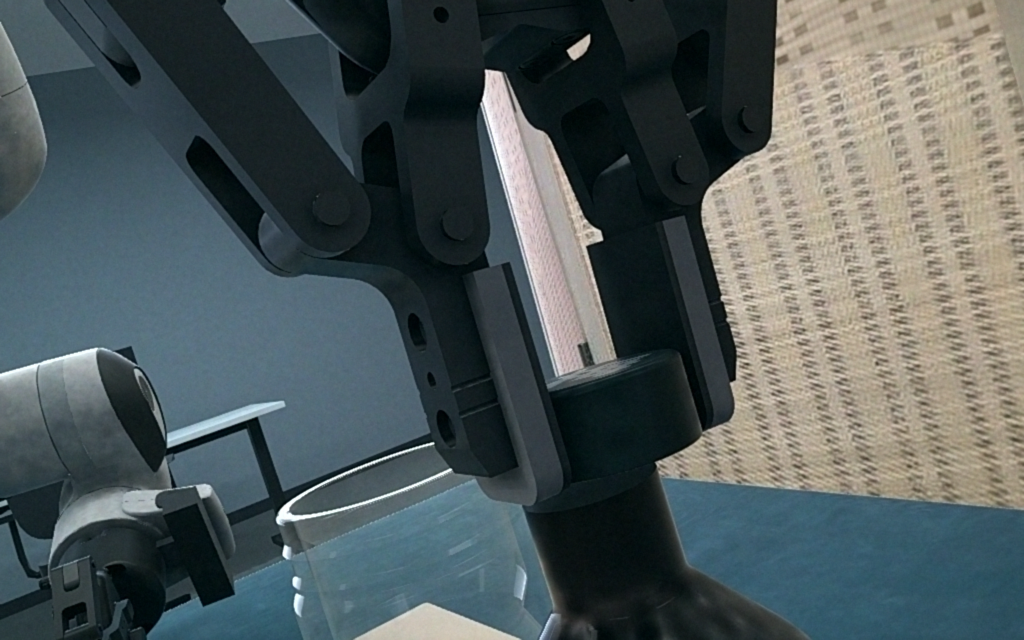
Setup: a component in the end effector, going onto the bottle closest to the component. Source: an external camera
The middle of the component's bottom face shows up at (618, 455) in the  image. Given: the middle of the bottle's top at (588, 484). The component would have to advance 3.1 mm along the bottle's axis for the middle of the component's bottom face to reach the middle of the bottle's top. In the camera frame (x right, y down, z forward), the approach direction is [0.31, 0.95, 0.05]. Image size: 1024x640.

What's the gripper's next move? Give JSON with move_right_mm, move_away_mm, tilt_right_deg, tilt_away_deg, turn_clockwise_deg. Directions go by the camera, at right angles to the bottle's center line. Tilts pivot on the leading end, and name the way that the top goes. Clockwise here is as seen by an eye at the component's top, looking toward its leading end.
{"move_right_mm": -6.3, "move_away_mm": -1.0, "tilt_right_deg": -1, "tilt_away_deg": -2, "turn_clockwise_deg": 0}
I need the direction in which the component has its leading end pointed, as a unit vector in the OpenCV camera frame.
[0.29, 0.96, 0.01]
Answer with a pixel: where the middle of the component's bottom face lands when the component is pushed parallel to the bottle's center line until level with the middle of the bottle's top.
(623, 472)
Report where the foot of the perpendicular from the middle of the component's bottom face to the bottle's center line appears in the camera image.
(583, 467)
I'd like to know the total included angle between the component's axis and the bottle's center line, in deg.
2 deg
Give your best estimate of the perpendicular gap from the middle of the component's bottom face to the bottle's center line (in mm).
6.4 mm
